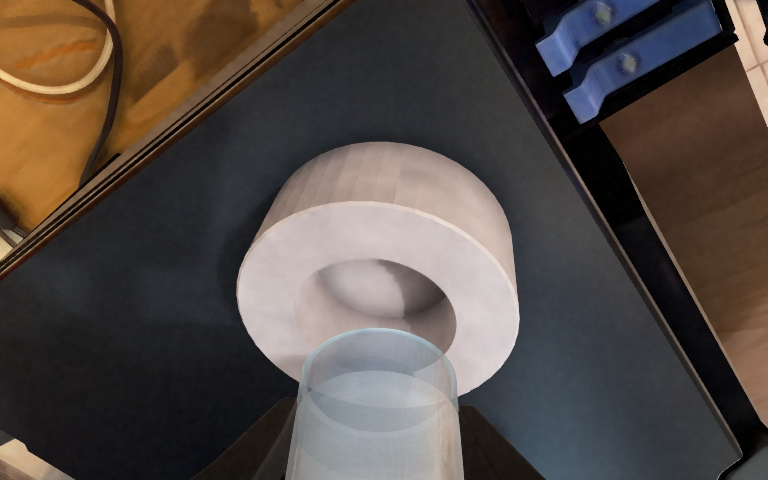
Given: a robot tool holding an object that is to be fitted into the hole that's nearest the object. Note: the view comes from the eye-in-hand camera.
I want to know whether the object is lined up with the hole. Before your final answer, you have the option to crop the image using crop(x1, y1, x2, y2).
crop(230, 160, 550, 480)
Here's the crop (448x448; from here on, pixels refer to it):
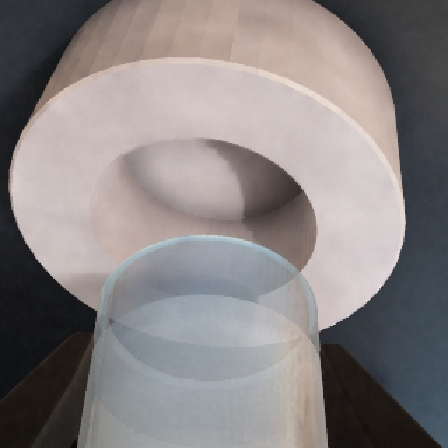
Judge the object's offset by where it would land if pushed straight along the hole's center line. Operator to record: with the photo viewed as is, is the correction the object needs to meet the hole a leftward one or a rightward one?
Leftward
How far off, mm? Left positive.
-3.6 mm
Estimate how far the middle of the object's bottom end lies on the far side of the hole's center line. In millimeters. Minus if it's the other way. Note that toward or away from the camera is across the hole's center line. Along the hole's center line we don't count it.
7.2
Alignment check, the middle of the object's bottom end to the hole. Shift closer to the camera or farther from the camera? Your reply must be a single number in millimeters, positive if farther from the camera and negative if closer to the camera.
-7.2
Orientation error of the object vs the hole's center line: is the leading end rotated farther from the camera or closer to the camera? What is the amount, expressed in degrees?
farther, 5°
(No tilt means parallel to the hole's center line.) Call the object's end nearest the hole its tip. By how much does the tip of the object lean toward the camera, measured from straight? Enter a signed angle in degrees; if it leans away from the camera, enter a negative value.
-5°
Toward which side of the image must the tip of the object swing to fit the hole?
Right
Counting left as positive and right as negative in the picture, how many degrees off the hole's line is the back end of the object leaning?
-6°
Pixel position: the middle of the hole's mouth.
(201, 226)
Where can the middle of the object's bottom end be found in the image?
(207, 315)
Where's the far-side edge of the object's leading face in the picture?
(195, 385)
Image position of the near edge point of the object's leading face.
(222, 233)
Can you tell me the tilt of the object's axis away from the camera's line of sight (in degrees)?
48°
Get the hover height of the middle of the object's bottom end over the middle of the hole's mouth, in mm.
12.2 mm
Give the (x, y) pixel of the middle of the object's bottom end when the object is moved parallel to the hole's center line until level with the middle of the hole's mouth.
(217, 259)
